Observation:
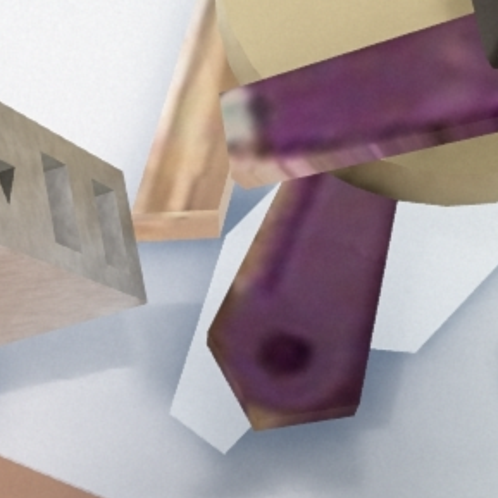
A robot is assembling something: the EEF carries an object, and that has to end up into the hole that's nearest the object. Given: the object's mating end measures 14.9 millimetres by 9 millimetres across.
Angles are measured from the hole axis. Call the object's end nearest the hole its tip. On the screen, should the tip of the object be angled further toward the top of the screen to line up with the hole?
No
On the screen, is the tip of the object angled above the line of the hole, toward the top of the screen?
Yes
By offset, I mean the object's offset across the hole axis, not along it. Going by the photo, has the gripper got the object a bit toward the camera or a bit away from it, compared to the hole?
A bit toward the camera, 1.9 mm.
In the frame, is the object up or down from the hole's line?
It's up from the line in the frame.
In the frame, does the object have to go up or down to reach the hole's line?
It has to go down in the frame.
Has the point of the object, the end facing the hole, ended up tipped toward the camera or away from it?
Toward the camera
